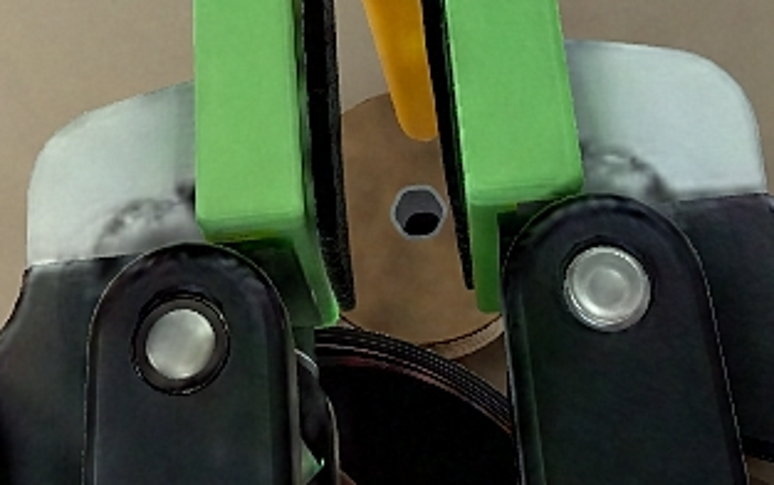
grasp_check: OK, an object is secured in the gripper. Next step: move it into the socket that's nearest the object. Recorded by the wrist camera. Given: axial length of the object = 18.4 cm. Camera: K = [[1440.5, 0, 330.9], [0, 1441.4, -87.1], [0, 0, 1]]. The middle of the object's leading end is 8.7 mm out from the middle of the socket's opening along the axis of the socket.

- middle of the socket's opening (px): (418, 212)
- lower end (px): (427, 139)
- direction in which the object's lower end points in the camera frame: [0.10, 0.34, 0.93]
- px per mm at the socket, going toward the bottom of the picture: 6.0
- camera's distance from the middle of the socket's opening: 24.9 cm
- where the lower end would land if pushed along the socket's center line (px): (429, 150)
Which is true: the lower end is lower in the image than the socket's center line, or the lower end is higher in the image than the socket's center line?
higher
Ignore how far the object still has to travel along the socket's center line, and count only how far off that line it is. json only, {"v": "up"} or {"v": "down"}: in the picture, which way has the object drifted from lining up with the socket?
{"v": "up"}
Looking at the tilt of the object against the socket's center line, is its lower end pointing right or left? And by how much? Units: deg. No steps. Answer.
0.5° right
